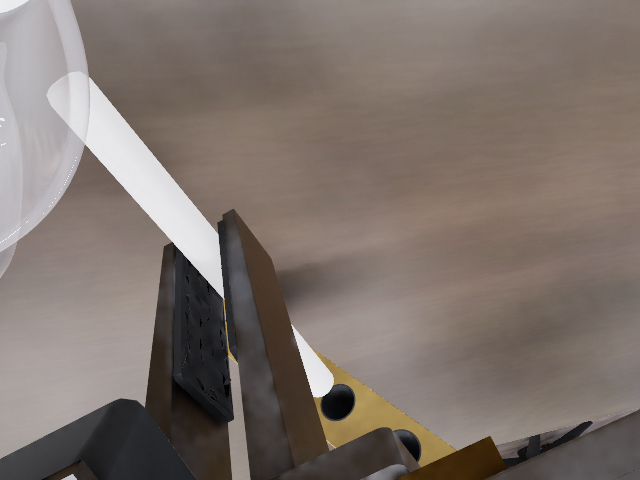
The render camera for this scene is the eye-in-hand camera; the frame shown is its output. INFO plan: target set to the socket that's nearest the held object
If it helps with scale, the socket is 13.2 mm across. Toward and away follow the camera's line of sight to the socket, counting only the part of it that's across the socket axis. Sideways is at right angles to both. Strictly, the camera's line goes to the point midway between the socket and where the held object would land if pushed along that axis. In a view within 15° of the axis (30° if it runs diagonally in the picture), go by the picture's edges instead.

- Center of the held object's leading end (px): (321, 384)
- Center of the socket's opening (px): (337, 402)
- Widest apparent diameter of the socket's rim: 36 px
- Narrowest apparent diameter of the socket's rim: 30 px
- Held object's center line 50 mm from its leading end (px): (254, 306)
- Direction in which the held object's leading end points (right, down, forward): [0.43, 0.67, 0.60]
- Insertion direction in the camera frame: [0.41, 0.58, 0.70]
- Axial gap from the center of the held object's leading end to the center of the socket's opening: 5.9 mm
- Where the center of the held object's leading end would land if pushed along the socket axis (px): (327, 390)
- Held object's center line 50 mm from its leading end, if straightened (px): (255, 322)

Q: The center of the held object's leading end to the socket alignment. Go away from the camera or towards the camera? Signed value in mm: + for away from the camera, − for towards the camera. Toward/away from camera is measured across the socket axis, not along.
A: -6.9

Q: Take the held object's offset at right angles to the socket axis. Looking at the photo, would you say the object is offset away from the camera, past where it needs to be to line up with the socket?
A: Yes

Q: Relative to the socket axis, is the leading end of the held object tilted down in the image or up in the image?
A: Down

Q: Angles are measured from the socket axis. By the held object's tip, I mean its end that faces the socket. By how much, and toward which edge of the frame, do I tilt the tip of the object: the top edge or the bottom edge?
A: 4° toward the top edge

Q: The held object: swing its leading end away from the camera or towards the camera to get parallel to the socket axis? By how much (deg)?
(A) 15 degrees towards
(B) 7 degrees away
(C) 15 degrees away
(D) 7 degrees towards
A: B
